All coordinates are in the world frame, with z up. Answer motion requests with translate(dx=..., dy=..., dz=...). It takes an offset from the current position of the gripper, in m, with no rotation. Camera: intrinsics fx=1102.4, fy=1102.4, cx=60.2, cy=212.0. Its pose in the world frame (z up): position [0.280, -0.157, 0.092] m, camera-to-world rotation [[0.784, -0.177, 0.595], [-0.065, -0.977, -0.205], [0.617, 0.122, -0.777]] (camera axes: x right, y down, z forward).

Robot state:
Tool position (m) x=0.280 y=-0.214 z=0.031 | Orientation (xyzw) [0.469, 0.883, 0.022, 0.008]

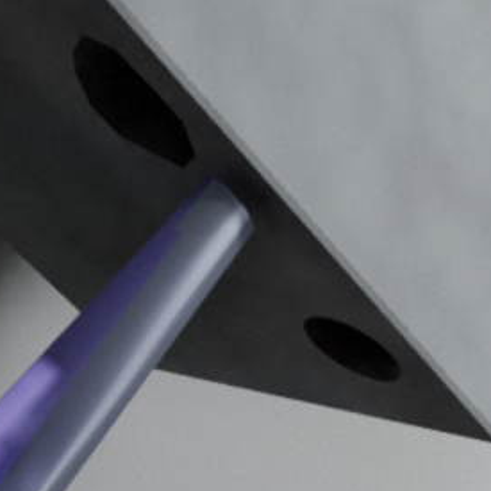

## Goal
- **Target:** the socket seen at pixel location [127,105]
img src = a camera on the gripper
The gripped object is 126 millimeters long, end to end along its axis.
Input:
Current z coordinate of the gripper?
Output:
0.031

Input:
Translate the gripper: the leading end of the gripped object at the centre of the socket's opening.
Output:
translate(dx=-0.005, dy=0.007, dz=-0.005)

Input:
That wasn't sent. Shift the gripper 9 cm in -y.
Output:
translate(dx=0.000, dy=-0.090, dz=0.000)

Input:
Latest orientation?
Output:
[0.469, 0.883, 0.022, 0.008]
